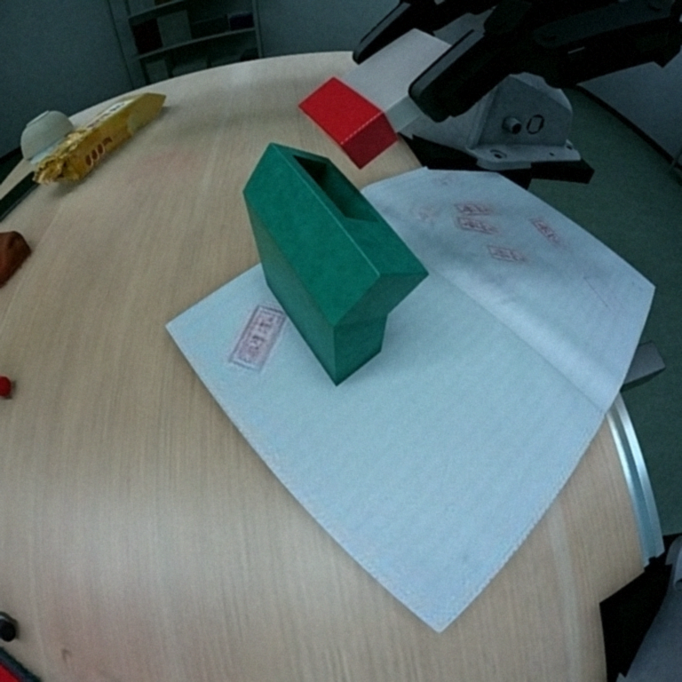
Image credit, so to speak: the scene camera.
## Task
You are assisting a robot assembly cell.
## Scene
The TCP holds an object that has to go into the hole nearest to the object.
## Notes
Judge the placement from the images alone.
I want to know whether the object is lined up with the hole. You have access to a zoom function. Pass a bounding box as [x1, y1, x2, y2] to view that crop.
[100, 0, 490, 390]
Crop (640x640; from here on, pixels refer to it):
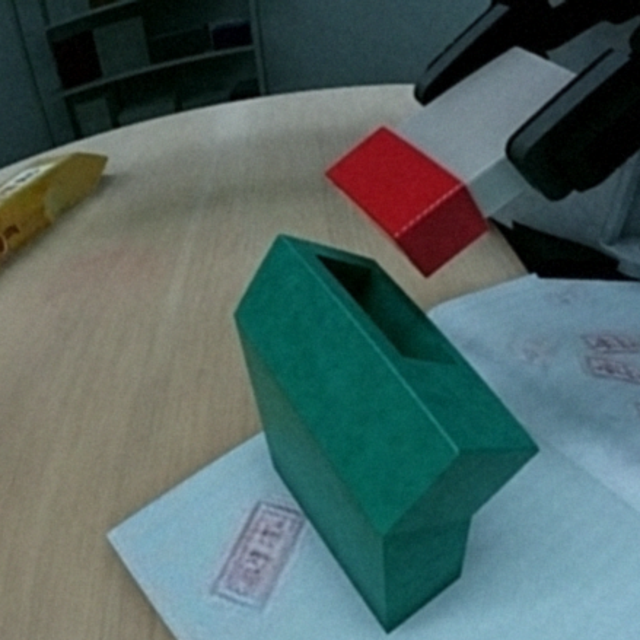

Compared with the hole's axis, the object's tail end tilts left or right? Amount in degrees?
Right, 14°

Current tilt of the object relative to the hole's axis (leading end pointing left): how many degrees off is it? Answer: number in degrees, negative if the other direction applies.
14

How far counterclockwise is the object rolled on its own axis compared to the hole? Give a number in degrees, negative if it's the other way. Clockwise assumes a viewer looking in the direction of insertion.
-5

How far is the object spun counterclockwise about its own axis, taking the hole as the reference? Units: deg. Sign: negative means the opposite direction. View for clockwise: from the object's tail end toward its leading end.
-5

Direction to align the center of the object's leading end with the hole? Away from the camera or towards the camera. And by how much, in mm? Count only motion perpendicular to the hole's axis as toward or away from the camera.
Towards, 8 mm

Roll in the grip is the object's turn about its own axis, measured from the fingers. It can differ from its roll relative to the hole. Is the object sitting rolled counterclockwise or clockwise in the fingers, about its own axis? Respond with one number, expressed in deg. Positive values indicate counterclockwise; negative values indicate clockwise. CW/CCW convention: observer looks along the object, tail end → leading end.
0

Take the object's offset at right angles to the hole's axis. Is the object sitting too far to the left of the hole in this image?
Yes

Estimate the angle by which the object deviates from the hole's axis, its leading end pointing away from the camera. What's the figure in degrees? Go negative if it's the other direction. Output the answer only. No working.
-15

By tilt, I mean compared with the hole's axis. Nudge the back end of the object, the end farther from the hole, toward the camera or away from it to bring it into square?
Toward the camera

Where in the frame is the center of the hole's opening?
(385,307)

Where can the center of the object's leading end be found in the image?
(373,223)

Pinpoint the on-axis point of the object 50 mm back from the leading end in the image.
(522,110)

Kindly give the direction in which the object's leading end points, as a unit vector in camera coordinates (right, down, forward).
[-0.75, 0.58, 0.31]

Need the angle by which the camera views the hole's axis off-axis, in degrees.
72°

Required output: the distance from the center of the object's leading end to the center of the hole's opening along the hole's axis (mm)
15 mm

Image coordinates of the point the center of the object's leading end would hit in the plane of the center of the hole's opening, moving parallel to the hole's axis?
(342,268)

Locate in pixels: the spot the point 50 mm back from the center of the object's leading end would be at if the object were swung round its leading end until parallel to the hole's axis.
(493,68)
